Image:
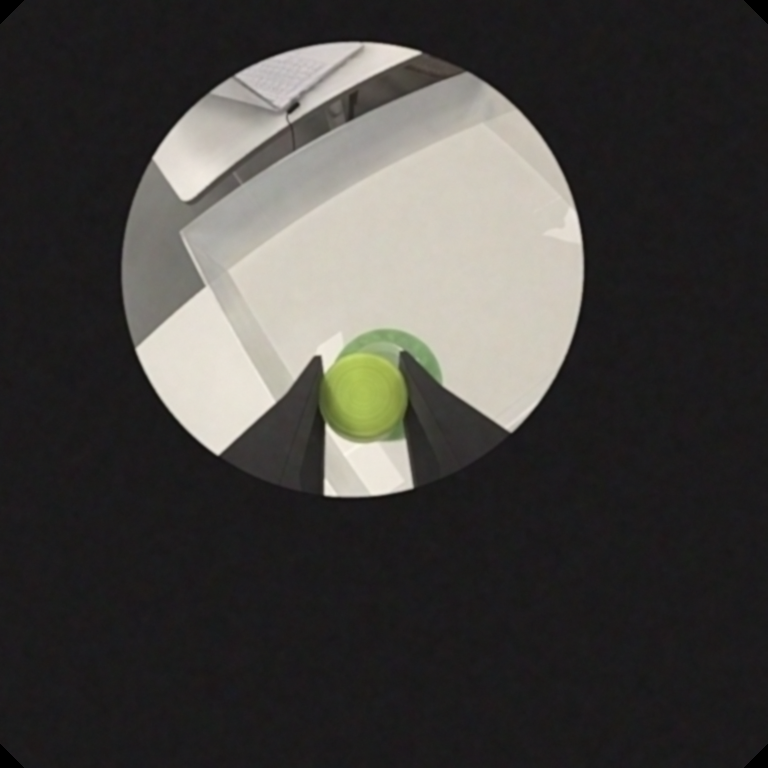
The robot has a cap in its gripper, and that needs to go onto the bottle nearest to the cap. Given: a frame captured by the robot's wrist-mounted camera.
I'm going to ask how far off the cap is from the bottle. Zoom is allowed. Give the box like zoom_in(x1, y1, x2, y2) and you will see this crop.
zoom_in(280, 310, 470, 500)
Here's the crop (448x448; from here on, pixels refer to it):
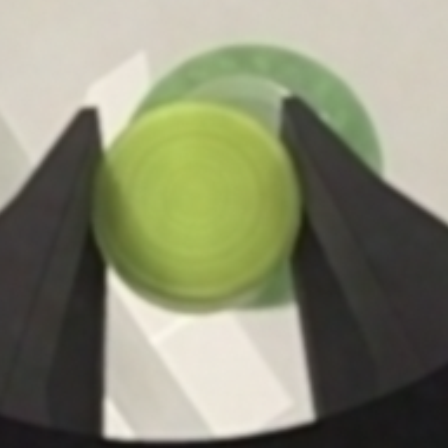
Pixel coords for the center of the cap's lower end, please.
(196, 216)
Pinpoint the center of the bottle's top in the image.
(234, 146)
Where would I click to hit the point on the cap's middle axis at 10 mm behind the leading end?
(195, 199)
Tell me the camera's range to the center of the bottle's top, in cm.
14.9 cm
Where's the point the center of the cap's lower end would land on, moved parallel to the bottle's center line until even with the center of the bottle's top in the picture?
(210, 223)
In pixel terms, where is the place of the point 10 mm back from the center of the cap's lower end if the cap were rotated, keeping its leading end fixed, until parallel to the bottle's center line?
(187, 212)
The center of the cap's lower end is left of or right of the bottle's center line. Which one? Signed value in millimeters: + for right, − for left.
-4.1
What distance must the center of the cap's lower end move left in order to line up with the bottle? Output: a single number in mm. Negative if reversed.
-4.1
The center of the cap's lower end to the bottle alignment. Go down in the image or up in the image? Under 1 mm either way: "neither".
up
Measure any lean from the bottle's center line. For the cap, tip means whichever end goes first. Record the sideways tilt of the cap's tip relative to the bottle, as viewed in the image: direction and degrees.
Left, 6°
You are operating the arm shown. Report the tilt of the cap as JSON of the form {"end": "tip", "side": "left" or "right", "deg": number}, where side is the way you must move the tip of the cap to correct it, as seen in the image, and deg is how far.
{"end": "tip", "side": "right", "deg": 6}
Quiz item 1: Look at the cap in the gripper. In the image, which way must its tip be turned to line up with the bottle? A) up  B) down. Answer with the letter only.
A
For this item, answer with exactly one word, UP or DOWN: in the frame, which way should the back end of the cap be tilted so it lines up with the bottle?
DOWN
